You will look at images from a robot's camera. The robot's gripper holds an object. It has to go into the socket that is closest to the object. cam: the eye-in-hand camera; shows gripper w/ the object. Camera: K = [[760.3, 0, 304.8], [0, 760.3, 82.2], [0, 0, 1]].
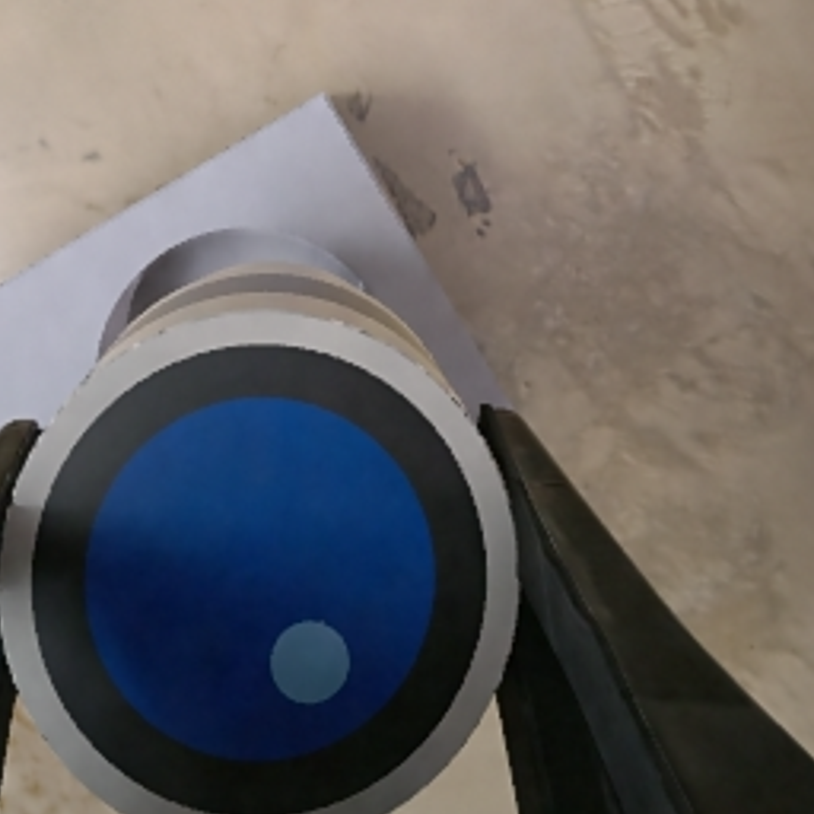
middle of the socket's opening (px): (245, 378)
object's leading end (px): (270, 412)
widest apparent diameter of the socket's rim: 304 px
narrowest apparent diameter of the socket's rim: 297 px
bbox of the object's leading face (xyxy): [121, 262, 418, 566]
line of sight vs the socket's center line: 20 deg
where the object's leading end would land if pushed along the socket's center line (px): (275, 357)

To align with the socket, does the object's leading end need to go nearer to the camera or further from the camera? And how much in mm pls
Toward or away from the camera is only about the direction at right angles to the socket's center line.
further, 4.8 mm
